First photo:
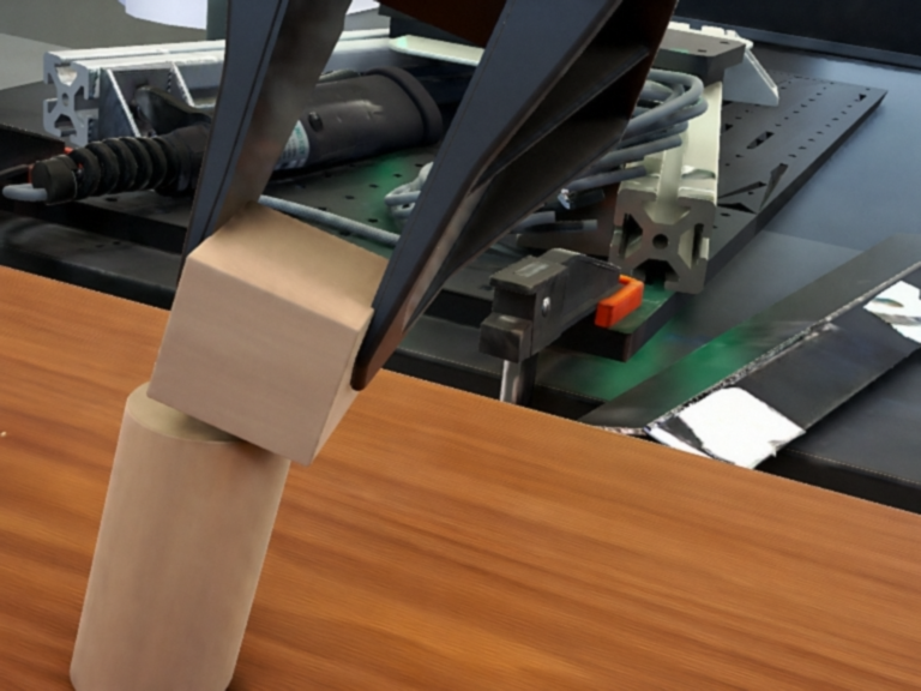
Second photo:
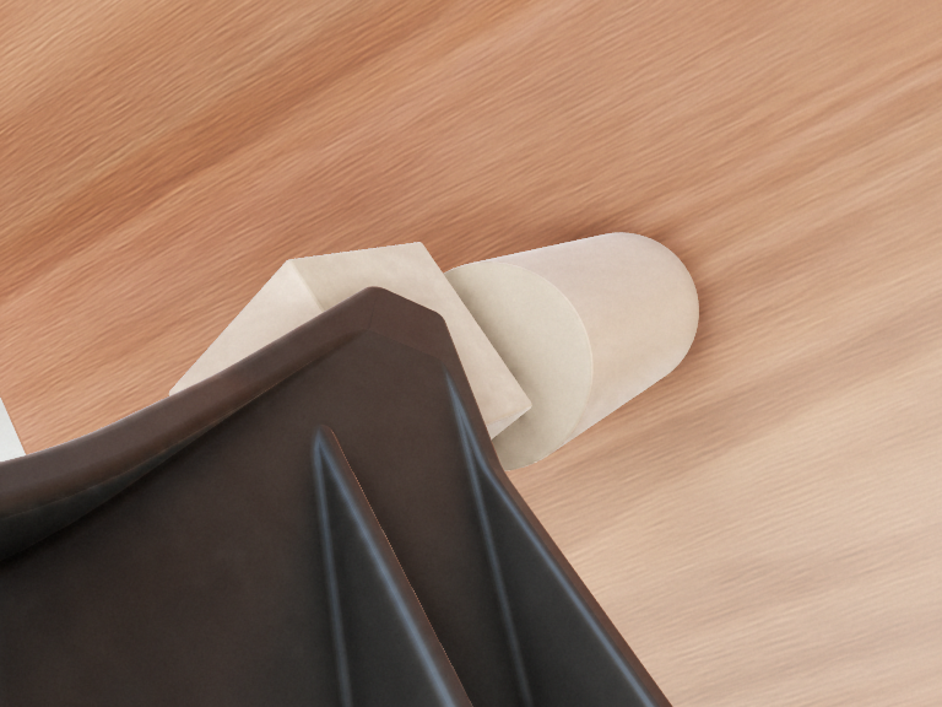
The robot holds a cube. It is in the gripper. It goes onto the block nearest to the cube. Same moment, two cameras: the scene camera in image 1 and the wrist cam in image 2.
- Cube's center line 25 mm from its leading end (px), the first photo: [296, 276]
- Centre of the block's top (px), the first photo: [215, 404]
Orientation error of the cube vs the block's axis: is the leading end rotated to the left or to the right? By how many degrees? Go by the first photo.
Left, 12.6°
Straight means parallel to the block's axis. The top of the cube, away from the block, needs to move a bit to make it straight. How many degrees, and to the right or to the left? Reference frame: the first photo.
12.6° to the left
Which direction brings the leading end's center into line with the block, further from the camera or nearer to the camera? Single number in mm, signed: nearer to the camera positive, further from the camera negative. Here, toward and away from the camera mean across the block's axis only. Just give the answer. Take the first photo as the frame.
-8
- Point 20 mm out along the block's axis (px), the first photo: [221, 299]
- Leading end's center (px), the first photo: [255, 396]
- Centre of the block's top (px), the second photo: [488, 367]
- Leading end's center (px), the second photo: [412, 379]
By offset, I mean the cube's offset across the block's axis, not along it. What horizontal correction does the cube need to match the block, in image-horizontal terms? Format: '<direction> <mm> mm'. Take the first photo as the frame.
left 7 mm
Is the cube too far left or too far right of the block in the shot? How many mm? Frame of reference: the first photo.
Right, 7 mm
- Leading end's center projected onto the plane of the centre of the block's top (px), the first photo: [253, 423]
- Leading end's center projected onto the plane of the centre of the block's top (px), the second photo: [424, 376]
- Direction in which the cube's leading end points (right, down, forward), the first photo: [-0.33, 0.82, 0.46]
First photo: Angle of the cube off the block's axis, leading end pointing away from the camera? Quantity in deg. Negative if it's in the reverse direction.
9.6
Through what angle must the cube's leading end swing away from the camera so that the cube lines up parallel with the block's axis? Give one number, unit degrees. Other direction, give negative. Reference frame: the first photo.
-9.6
